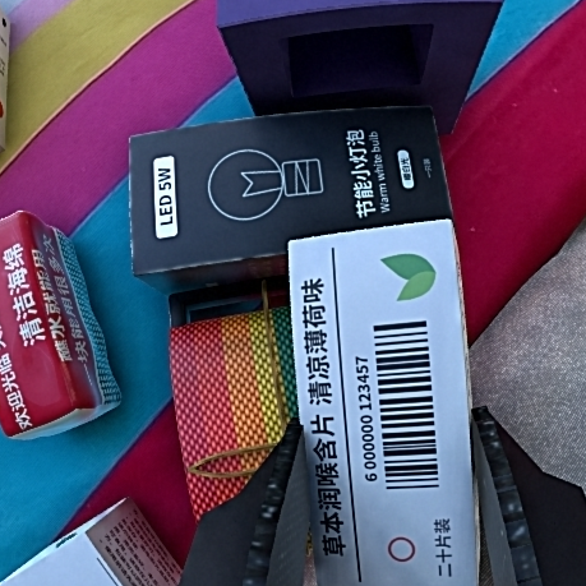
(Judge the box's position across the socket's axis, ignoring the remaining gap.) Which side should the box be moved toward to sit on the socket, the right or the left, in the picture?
right
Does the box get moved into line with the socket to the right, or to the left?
right
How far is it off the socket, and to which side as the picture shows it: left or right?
0.7 mm to the left
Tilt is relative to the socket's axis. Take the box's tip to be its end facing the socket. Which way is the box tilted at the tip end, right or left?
Right
